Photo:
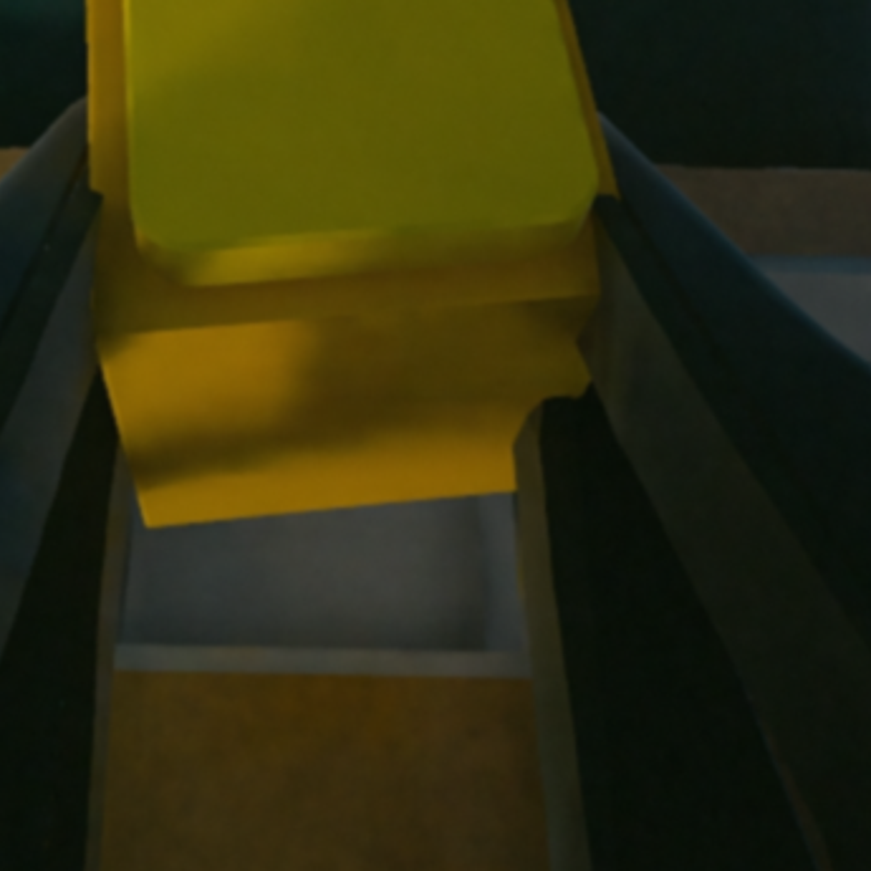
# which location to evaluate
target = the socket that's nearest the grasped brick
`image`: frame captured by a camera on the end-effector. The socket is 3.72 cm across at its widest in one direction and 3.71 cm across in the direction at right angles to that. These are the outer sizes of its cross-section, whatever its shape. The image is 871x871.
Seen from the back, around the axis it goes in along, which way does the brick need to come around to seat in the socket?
Clockwise

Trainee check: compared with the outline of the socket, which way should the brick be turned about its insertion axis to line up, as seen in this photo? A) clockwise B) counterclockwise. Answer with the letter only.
A

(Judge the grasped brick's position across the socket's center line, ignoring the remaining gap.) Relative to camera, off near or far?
Far

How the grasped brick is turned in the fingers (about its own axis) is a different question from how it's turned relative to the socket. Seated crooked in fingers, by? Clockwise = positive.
-7°
